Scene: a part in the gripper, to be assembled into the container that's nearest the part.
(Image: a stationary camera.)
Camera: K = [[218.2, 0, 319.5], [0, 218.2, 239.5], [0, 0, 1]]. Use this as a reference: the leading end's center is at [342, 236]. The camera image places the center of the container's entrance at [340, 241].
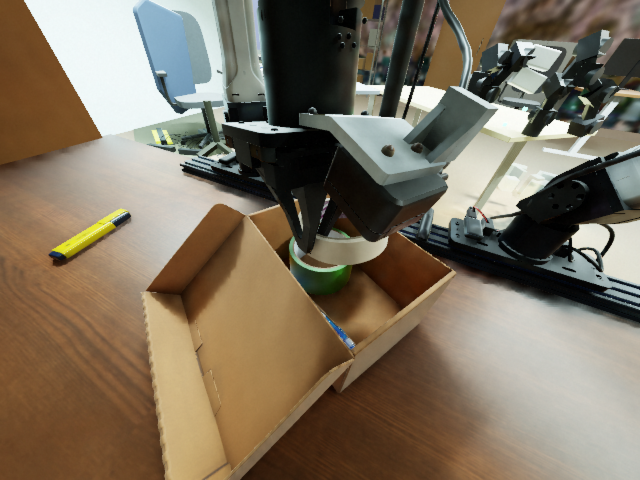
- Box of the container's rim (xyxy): [248, 189, 451, 351]
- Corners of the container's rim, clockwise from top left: [248, 216], [335, 189], [451, 272], [350, 351]
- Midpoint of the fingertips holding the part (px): [310, 245]
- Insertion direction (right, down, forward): [-0.06, 0.73, 0.68]
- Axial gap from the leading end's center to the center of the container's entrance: 9 mm
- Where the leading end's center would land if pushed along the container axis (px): [341, 242]
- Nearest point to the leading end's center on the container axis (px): [341, 235]
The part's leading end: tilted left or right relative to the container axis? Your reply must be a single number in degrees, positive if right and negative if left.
8
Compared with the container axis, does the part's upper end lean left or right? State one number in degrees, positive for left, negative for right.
8
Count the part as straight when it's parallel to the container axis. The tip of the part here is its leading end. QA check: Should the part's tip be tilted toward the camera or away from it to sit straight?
The tip should be tilted 6° away from the camera.
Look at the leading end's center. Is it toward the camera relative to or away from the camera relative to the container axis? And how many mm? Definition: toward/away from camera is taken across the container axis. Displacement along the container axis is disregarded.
Toward, 1 mm
